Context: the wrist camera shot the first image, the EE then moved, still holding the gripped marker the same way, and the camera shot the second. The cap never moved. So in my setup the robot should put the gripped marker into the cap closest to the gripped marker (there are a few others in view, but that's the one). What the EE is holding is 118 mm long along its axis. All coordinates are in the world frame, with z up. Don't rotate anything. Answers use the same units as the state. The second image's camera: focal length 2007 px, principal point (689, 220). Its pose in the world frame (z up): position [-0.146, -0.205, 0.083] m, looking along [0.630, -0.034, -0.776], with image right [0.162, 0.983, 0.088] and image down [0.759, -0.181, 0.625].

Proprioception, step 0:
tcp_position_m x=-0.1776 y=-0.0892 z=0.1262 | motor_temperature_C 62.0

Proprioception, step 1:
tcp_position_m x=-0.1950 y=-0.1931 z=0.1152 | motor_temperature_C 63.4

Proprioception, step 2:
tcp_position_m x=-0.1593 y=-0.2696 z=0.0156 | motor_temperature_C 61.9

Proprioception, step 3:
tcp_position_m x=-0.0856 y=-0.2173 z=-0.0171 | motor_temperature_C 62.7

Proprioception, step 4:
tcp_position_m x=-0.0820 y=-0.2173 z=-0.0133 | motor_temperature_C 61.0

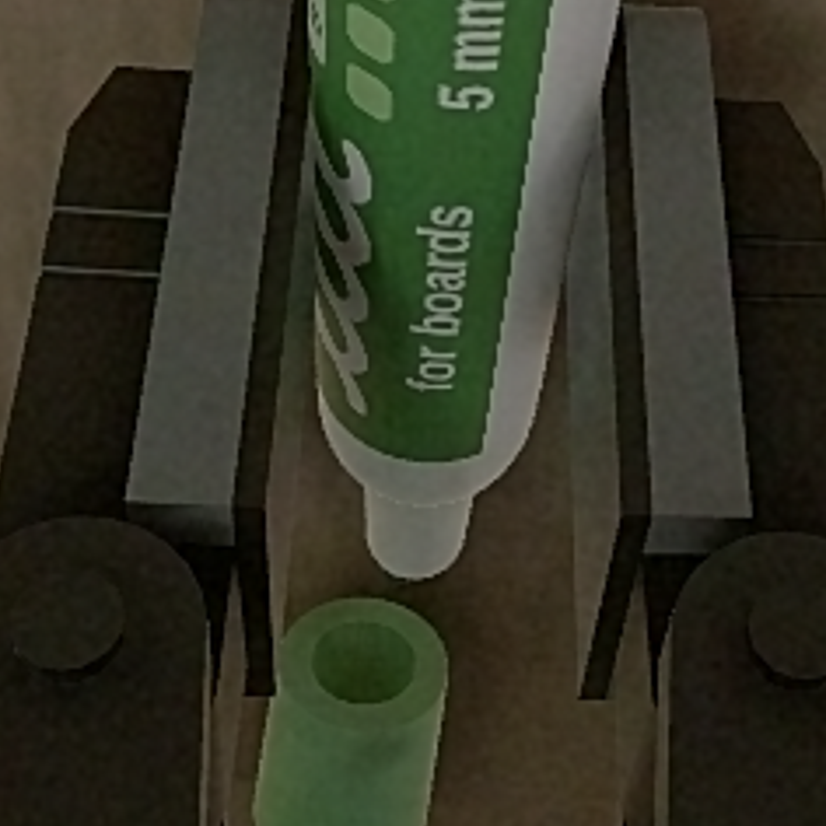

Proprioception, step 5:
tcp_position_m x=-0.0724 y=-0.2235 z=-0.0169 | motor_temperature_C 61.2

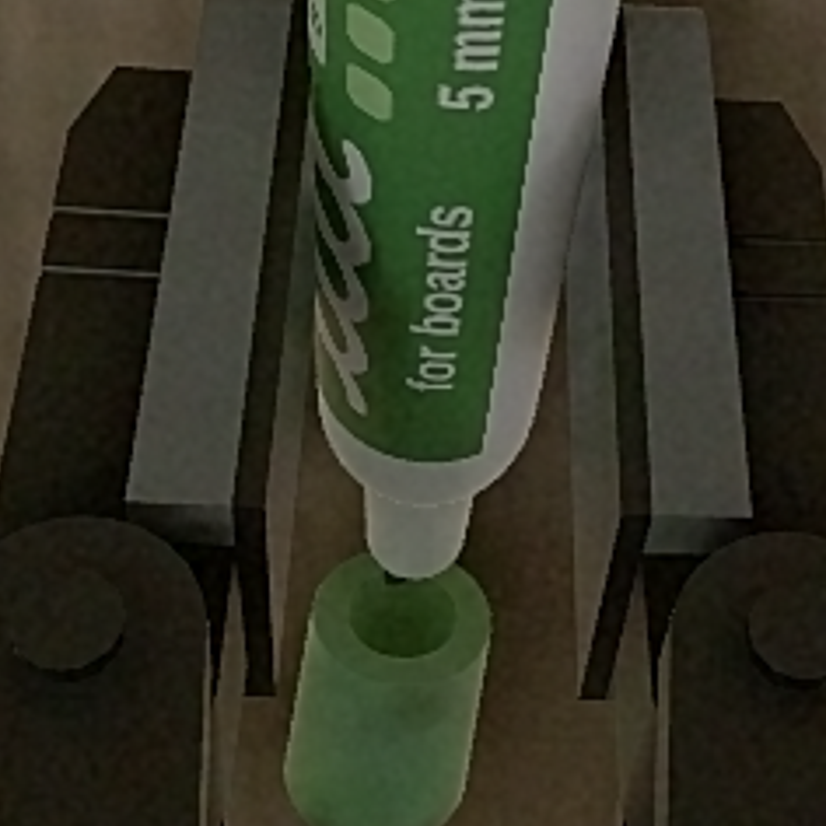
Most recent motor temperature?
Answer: 61.2 C
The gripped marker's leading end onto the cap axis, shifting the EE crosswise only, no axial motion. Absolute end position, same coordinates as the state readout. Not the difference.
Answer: x=-0.0722 y=-0.2230 z=-0.0167
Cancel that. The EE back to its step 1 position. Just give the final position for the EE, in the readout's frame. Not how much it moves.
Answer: x=-0.1950 y=-0.1931 z=0.1152
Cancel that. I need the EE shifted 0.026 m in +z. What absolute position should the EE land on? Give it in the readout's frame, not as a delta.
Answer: x=-0.0724 y=-0.2235 z=0.0091
